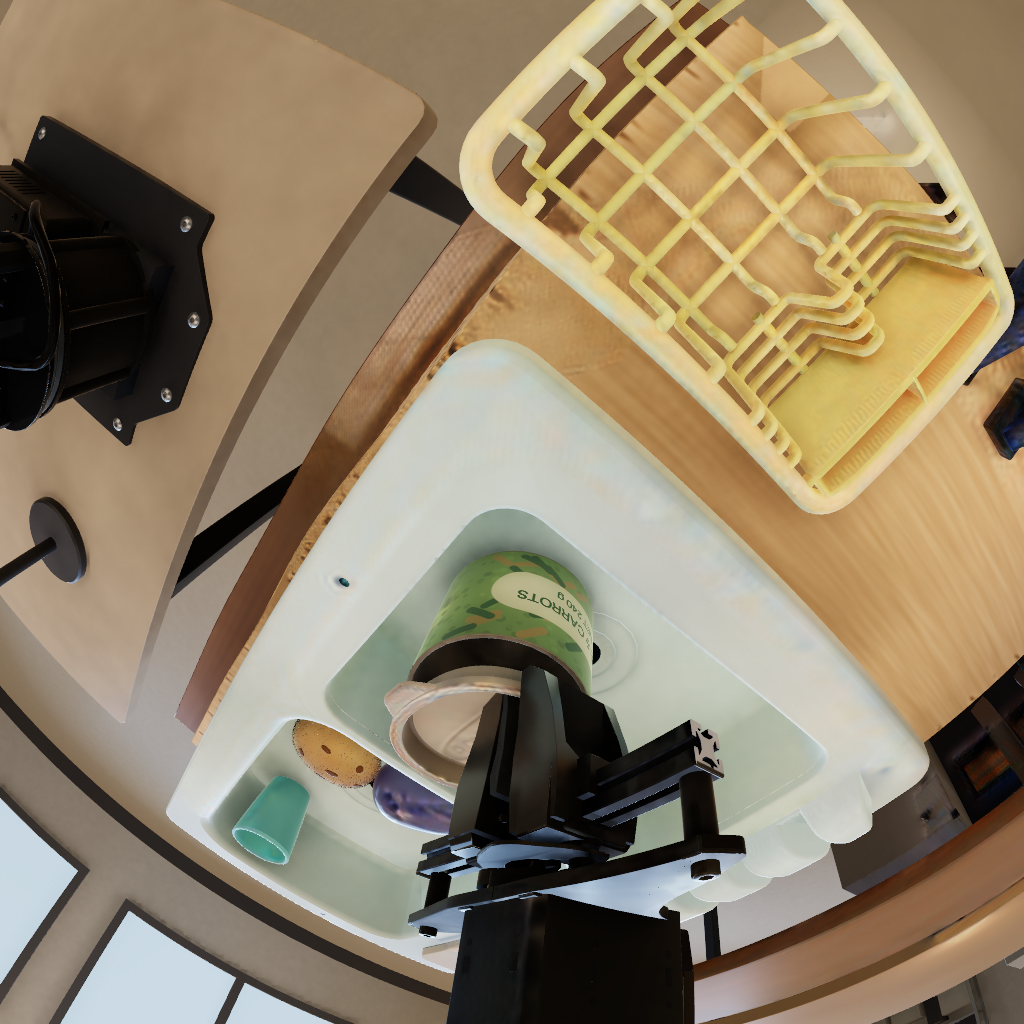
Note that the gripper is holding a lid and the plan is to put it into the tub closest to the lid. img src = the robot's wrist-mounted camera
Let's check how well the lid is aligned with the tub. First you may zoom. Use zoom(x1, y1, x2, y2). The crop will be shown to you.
zoom(290, 560, 650, 920)
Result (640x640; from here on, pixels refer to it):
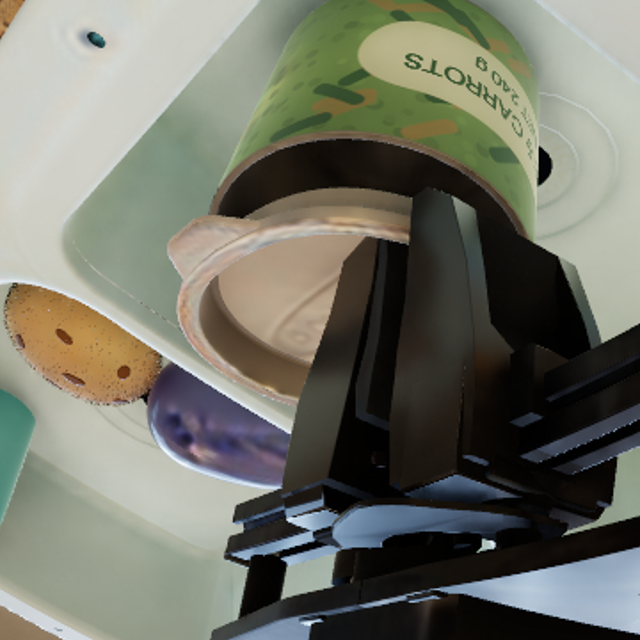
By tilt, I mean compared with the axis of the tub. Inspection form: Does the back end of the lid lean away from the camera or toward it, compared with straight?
The back end leans 7° away from the camera.
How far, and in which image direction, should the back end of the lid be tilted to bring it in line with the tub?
6° to the left
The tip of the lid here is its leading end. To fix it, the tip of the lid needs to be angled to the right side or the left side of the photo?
It needs to be angled to the right side.
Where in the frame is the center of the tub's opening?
(366, 263)
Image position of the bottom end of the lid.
(357, 290)
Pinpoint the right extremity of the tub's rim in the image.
(520, 297)
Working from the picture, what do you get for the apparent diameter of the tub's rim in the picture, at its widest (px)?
312 px
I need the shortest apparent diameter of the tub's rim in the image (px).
216 px
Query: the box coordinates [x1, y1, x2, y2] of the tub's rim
[216, 140, 523, 363]
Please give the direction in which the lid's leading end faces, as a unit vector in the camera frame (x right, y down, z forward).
[0.07, -0.52, 0.85]
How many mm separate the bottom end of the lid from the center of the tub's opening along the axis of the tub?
7.1 mm
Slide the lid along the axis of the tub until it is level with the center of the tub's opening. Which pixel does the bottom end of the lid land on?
(364, 263)
